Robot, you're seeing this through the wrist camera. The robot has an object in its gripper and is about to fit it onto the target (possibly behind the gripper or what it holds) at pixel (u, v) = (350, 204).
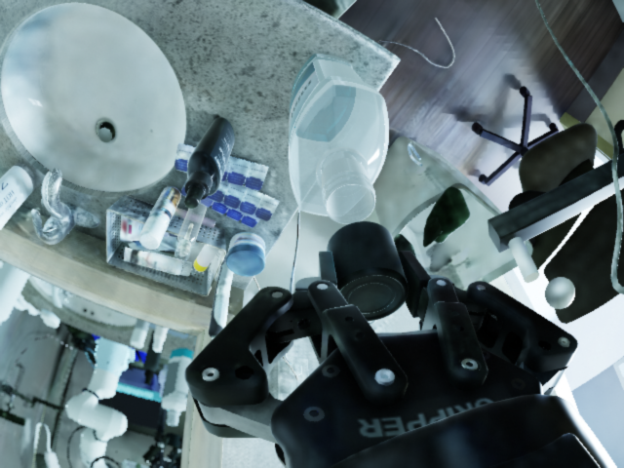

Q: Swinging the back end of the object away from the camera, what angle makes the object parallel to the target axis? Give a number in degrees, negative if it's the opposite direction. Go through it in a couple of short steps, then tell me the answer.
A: Leading end at (360, 248)
30 mm back along its center line: (367, 284)
If it were straight, that would be at (369, 287)
The difference has a component of 3.2 px toward the camera
At about 1.07 px/mm, that's 3.2 / 1.07 = 3.0 mm
Its back end leans asin(3.0 / 30) = 6° that way, so its leading end points away from the camera
Final answer: 6

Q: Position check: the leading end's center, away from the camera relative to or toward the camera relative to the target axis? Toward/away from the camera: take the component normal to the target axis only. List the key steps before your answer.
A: Leading end at (360, 248), target at (350, 204)
Gap along the axis ≈ 30.0 mm
Pushed straight on, it lands at (352, 217)
Its miss has a component of 12.5 px away from the camera
Scale that way ≈ 1.14 px/mm
Offset = 12.5 / 1.14 = 11.0 mm
Final answer: away

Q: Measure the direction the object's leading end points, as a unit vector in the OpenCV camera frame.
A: [-0.01, -0.61, 0.79]

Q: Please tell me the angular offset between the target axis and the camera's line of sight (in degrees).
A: 38°

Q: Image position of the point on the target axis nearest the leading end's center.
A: (358, 235)
